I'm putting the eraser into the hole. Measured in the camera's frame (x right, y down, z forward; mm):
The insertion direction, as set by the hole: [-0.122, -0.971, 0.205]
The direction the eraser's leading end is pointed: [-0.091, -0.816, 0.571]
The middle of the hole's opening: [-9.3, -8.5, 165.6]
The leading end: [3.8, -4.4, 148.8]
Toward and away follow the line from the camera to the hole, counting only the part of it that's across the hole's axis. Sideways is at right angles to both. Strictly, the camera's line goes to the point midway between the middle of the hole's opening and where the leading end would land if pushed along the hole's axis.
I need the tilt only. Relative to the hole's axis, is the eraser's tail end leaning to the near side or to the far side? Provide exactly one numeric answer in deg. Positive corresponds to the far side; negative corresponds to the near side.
-23
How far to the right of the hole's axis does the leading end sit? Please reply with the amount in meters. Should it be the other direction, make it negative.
0.0123
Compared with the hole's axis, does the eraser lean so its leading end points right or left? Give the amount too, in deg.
1° right
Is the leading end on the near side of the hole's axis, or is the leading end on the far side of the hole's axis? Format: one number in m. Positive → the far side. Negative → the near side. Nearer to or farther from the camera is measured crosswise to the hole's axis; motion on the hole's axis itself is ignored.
-0.0154
